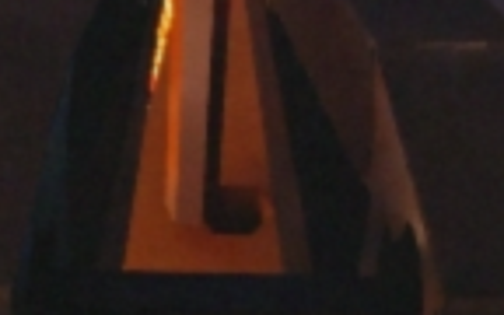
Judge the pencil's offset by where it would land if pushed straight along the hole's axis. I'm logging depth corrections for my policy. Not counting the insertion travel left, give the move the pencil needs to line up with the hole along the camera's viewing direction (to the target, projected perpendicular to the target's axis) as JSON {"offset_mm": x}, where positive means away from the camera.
{"offset_mm": 1.1}
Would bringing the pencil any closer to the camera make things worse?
Yes
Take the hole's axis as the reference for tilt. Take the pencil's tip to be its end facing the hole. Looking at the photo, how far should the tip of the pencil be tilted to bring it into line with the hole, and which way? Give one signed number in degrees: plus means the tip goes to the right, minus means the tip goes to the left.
9°
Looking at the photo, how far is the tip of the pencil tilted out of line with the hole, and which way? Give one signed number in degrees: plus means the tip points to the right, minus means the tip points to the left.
-9°
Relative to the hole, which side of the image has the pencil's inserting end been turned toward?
Left
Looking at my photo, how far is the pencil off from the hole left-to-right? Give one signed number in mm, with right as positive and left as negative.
-5.9 mm
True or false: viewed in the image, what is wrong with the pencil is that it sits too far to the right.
False
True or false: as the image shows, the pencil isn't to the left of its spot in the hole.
False
